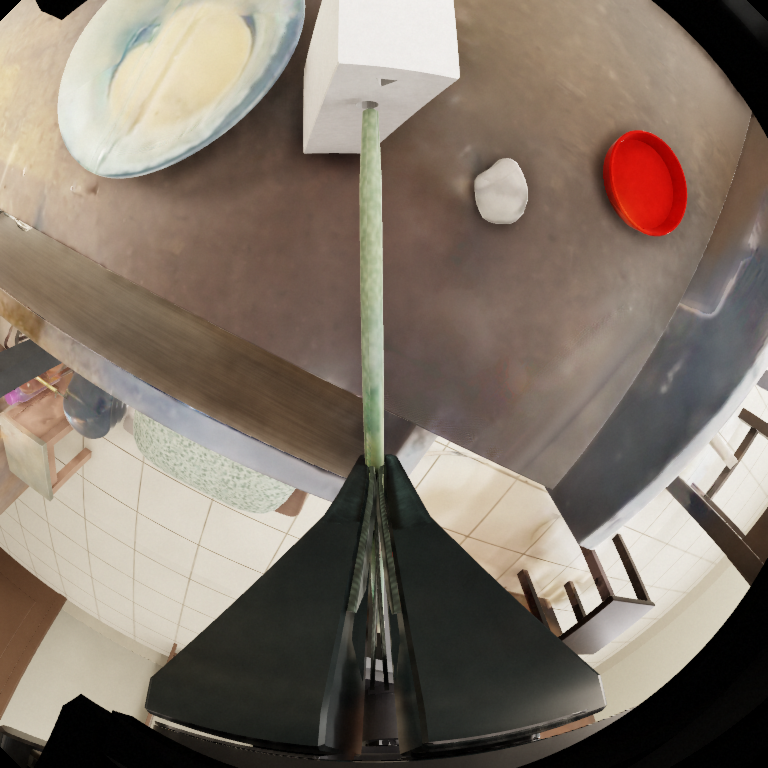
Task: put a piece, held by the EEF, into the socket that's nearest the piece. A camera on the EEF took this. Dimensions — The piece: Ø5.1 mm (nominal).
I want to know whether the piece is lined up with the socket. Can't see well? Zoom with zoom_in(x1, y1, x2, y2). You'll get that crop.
zoom_in(300, 60, 450, 210)
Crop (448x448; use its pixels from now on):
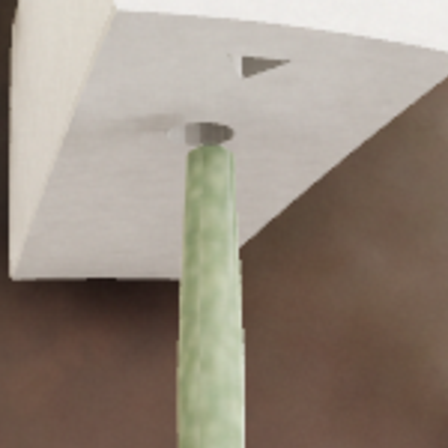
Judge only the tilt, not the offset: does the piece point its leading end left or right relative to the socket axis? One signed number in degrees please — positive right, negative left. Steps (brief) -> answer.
Leading end at [210, 147]
20 mm back along its center line: [211, 360]
If it were straight, that would be at [214, 368]
The difference has a component of 3.3 px left
At about 12.58 px/mm, that's 3.3 / 12.58 = 0.3 mm
Its back end leans asin(0.3 / 20) = 1° that way, so its leading end points right
=> 1
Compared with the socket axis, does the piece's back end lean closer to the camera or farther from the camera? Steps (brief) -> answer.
If it were straight, the piece would be seen about 69° from end-on
It's seen about 61° from end-on
Its back end leans 69 - 61 = 8° closer to the camera, so its leading end points farther from the camera
=> Closer
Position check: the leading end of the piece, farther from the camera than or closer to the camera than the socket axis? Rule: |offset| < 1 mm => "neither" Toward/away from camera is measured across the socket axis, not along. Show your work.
Leading end at [210, 147], socket at [200, 134]
Gap along the axis ≈ 3.1 mm
Pushed straight in, it lands at [209, 115]
Its miss has a component of 19.1 px closer to the camera
Scale that way ≈ 4.13 px/mm
Offset = 19.1 / 4.13 = 4.6 mm
=> Closer
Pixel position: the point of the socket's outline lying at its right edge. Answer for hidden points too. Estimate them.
[235, 133]
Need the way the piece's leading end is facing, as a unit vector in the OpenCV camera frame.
[-0.01, -0.97, -0.25]
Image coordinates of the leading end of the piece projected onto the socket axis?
[201, 165]
